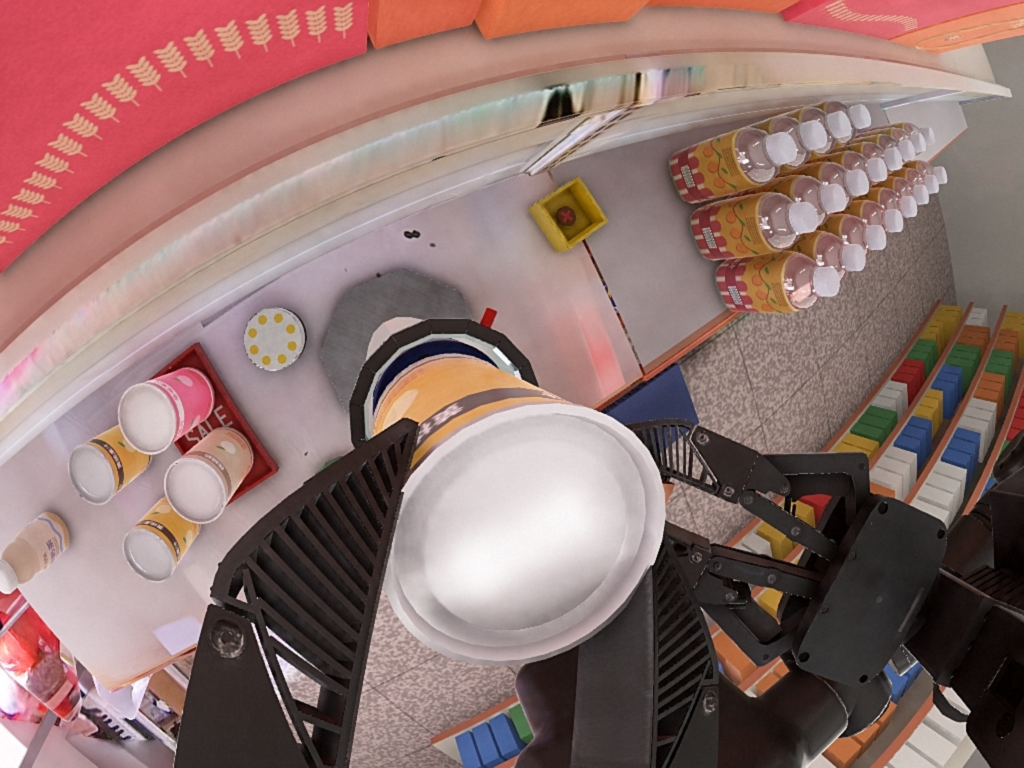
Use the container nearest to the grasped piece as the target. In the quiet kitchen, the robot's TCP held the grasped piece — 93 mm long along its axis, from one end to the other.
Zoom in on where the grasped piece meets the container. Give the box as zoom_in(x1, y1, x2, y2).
zoom_in(240, 250, 570, 580)
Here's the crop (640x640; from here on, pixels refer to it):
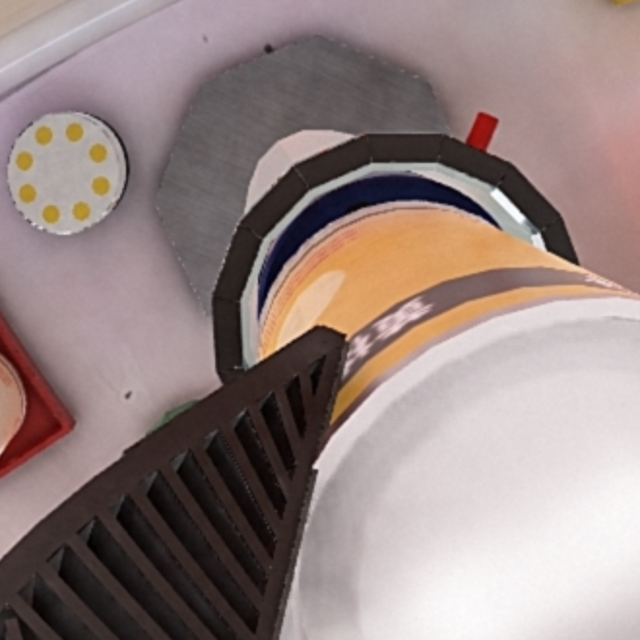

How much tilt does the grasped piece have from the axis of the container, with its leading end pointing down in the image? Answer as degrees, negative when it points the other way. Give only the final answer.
0

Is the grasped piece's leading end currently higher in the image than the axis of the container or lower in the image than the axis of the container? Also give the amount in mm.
5 mm lower

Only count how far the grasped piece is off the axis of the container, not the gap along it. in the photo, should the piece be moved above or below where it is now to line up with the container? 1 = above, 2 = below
1

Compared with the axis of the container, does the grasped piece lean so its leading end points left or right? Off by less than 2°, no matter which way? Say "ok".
ok
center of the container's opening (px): [406, 326]
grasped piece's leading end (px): [409, 353]
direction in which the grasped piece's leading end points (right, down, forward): [-0.31, -0.16, 0.94]
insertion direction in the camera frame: [-0.30, -0.16, 0.94]
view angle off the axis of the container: 17°
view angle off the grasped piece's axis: 19°
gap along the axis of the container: 4 mm
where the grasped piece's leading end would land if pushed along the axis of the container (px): [406, 349]
